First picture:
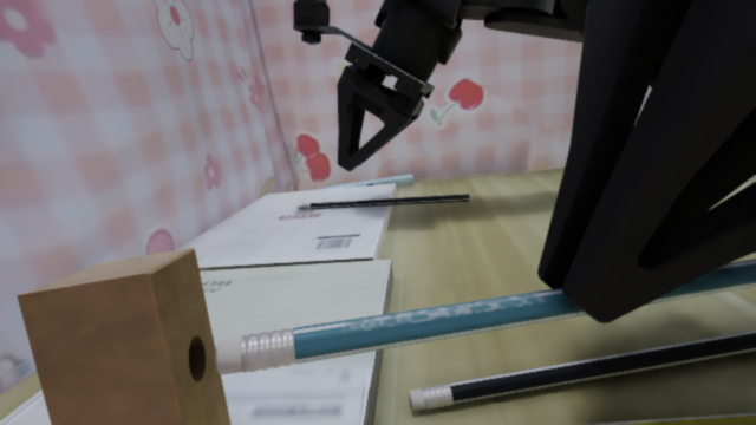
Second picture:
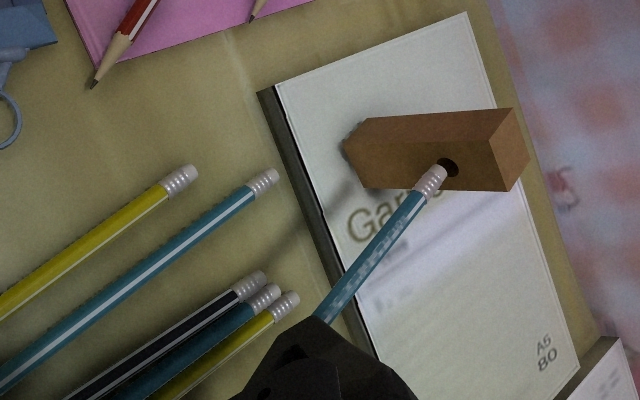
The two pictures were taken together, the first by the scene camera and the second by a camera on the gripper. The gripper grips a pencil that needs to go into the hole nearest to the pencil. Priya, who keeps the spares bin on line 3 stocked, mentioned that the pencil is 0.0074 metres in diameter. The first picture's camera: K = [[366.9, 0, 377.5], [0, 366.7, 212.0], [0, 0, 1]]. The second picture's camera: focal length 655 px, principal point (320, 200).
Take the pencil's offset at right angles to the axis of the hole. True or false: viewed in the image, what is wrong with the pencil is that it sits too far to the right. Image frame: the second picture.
False

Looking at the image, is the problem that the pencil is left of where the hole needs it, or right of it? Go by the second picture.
It's left of it.

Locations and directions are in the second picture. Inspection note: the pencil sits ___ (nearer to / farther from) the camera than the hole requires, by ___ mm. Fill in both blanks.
Nearer to, 1.5 mm

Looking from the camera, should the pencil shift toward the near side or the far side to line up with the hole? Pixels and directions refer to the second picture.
Far side

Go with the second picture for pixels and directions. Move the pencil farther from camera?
Yes

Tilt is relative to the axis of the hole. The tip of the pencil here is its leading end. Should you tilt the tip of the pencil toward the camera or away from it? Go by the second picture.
away
